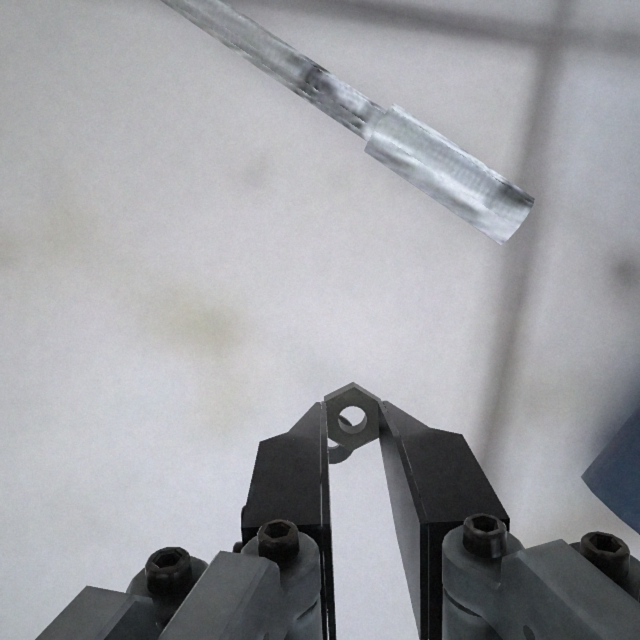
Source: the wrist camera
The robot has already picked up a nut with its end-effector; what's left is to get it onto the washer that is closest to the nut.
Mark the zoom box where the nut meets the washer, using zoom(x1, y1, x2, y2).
zoom(240, 310, 430, 500)
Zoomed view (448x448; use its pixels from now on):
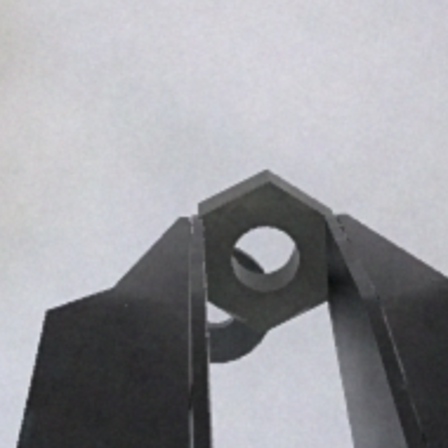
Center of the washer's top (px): [215, 305]
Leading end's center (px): [262, 240]
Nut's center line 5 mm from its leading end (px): [264, 256]
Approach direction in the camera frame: [0.02, 0.02, 1.00]
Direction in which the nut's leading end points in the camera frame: [0.00, -0.15, 0.99]
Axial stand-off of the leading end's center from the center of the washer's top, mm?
Hard to tell when looking along the axis: roughly 0 to 16 mm. A look from the side would settle it.
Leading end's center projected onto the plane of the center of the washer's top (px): [260, 233]
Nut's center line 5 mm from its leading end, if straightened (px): [263, 248]
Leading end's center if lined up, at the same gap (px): [215, 316]
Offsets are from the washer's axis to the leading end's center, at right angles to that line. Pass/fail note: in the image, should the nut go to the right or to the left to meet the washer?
To the left
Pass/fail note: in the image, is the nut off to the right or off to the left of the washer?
Off to the right
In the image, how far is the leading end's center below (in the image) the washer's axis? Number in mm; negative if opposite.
-8
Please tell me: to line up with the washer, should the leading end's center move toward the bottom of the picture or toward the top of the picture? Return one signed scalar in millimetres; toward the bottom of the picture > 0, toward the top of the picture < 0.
8
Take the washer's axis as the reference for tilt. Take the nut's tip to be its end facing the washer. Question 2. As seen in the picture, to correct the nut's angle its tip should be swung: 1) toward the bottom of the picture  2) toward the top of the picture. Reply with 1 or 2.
1
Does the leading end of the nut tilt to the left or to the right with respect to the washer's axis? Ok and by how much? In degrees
1° left
